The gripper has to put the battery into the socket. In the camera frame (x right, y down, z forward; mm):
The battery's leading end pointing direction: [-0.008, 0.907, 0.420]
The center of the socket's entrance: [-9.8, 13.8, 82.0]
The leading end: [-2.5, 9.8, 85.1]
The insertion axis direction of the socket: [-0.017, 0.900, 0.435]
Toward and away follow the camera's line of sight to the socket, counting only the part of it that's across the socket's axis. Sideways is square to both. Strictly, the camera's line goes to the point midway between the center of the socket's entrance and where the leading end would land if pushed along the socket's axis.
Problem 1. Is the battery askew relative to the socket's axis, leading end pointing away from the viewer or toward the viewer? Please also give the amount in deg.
Toward, 1°

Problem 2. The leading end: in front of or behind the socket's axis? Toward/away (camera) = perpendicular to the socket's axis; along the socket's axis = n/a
Behind

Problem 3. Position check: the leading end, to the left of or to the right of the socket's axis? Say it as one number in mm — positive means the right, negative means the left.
7.6
